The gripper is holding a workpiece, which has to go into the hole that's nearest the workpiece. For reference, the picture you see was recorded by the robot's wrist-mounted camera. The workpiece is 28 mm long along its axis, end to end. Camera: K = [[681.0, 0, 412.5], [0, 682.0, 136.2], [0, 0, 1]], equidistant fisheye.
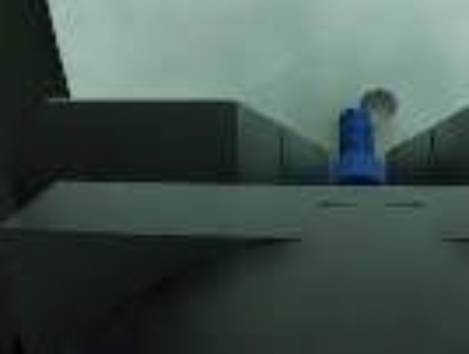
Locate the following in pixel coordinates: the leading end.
(355, 121)
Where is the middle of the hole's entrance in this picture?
(378, 106)
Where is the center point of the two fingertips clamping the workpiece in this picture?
(364, 173)
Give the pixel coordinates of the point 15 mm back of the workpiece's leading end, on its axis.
(356, 160)
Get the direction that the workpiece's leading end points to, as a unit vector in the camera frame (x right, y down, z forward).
[-0.09, -0.58, 0.81]
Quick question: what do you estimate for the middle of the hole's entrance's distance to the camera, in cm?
16.1 cm
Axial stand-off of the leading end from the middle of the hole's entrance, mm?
1.5 mm
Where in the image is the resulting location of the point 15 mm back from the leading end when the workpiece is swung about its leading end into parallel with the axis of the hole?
(356, 159)
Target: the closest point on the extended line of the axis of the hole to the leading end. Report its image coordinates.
(378, 109)
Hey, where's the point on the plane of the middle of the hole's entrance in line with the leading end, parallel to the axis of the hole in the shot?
(354, 118)
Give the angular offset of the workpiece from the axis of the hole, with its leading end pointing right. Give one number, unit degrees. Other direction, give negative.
0
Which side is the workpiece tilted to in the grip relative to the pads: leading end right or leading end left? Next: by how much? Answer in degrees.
2° left
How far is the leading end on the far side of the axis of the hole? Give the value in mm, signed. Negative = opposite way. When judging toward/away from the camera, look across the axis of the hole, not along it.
+2.9
